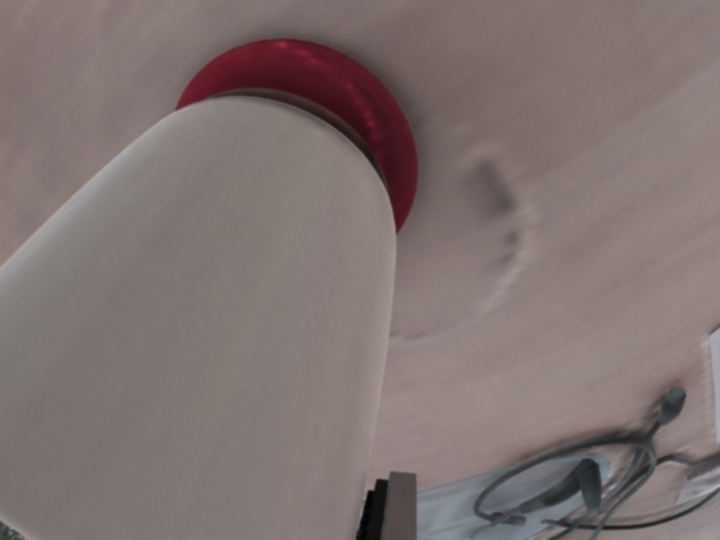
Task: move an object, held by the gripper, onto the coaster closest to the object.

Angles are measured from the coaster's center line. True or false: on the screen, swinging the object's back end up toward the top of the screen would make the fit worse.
False

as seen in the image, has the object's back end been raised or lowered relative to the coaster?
it's been lowered.

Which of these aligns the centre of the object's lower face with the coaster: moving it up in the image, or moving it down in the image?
up

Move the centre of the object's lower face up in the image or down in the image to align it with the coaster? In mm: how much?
4.2 mm up

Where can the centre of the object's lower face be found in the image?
(270, 197)

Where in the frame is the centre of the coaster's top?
(284, 172)

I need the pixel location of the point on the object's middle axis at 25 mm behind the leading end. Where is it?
(243, 250)

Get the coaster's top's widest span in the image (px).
259

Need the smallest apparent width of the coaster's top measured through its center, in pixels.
229

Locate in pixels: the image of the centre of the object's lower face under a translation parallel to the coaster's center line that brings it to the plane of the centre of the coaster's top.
(279, 182)
